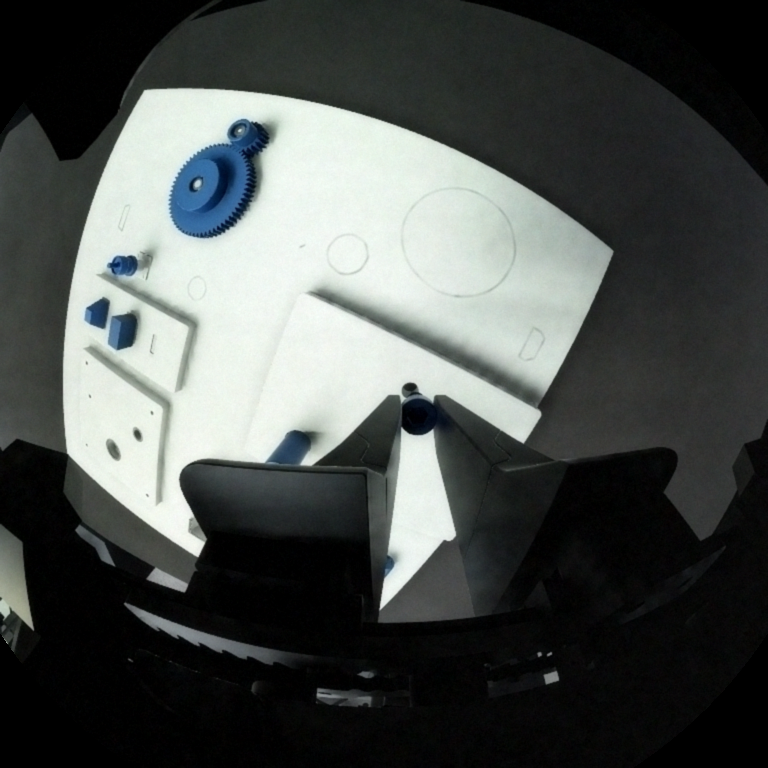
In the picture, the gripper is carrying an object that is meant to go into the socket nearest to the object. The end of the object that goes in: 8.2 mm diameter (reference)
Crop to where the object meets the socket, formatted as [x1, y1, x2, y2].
[340, 330, 470, 460]
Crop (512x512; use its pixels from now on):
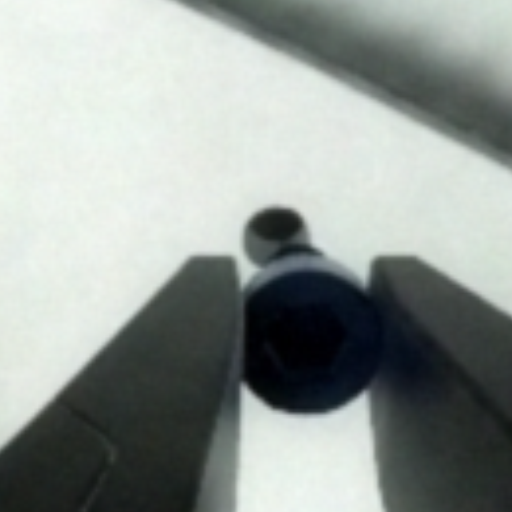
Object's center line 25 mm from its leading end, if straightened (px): (306, 373)
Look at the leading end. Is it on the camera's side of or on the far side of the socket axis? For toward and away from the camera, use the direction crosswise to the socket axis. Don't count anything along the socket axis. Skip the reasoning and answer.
Camera's side
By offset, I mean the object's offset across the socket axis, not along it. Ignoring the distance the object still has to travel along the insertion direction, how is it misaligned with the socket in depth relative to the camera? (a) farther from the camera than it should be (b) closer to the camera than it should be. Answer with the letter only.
b
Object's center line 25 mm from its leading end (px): (306, 335)
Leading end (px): (297, 281)
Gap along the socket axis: 34.2 mm
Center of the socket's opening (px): (276, 239)
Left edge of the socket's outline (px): (242, 242)
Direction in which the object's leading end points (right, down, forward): [0.07, -0.13, 0.99]
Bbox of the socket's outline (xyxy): [243, 207, 310, 271]
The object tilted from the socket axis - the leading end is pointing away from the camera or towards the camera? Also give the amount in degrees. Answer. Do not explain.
Away, 8.0°
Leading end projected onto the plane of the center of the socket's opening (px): (290, 198)
